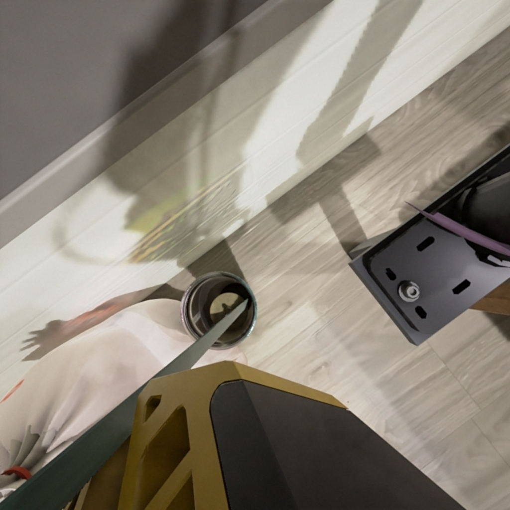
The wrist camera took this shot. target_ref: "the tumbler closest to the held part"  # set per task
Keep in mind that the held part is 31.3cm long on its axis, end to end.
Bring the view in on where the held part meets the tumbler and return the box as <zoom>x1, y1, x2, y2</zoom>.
<zoom>110, 190, 370, 450</zoom>
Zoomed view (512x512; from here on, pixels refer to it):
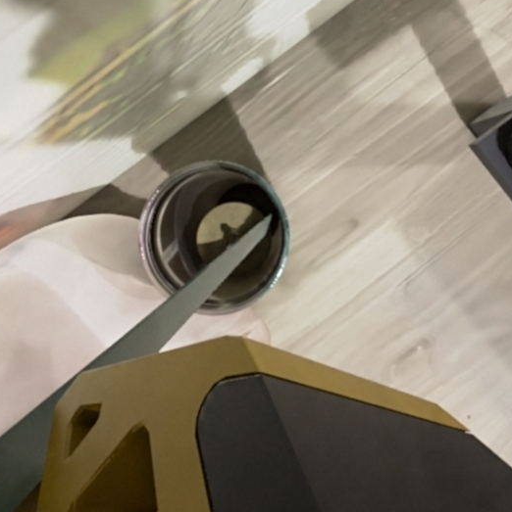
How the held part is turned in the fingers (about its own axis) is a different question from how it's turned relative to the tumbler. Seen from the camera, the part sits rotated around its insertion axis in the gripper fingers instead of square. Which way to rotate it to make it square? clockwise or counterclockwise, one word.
clockwise
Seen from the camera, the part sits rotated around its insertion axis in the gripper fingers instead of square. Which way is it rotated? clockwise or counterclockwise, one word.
counterclockwise
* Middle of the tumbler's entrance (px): [212, 237]
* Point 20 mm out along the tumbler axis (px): [205, 241]
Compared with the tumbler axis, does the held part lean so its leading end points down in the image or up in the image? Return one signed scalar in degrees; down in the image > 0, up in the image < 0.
0
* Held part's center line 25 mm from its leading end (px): [264, 226]
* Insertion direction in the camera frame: [0.06, 0.08, 0.99]
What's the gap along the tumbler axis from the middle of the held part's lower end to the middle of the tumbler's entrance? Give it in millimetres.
Hard to tell from nearly end-on: roughly 0 to 31 mm. A side view would help.
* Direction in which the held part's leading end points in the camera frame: [0.07, 0.08, 0.99]
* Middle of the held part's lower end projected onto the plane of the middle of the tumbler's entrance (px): [269, 221]
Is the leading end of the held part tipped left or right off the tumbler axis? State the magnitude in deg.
Right, 1°
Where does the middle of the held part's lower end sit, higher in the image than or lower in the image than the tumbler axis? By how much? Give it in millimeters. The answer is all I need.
Higher, 9.5 mm
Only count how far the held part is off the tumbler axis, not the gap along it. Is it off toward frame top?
Yes
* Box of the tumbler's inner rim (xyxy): [141, 165, 285, 311]
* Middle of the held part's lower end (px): [268, 222]
